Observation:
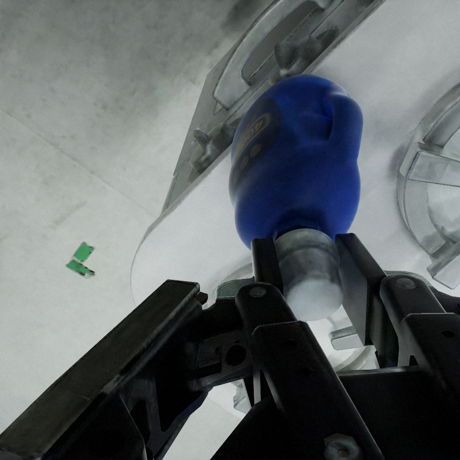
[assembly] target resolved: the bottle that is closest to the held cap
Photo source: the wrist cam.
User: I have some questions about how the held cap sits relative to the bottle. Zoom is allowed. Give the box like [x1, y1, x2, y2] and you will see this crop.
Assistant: [240, 190, 370, 320]
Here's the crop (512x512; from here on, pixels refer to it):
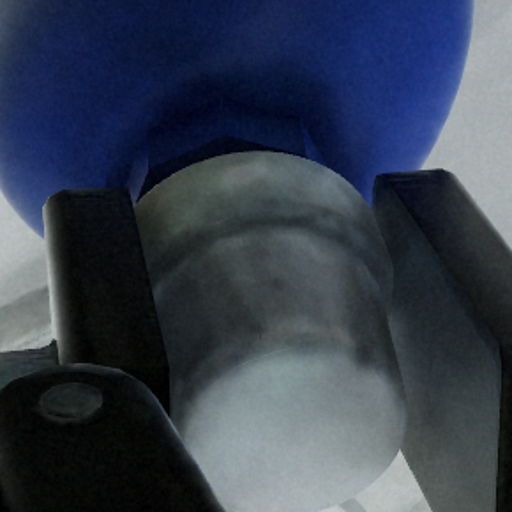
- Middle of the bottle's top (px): (231,228)
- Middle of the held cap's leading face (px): (242,262)
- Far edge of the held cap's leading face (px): (254,369)
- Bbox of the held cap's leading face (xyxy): [106, 147, 379, 370]
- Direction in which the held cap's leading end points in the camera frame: [-0.05, -0.53, 0.85]
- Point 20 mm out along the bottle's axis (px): (246,367)
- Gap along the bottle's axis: 0.3 cm
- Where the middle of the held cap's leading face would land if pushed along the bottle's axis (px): (240,241)
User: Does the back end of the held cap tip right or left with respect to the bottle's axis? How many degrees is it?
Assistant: Right, 6.0°
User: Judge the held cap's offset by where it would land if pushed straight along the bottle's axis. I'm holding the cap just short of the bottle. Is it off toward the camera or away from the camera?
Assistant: It's off away from the camera.
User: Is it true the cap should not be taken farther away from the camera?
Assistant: Yes
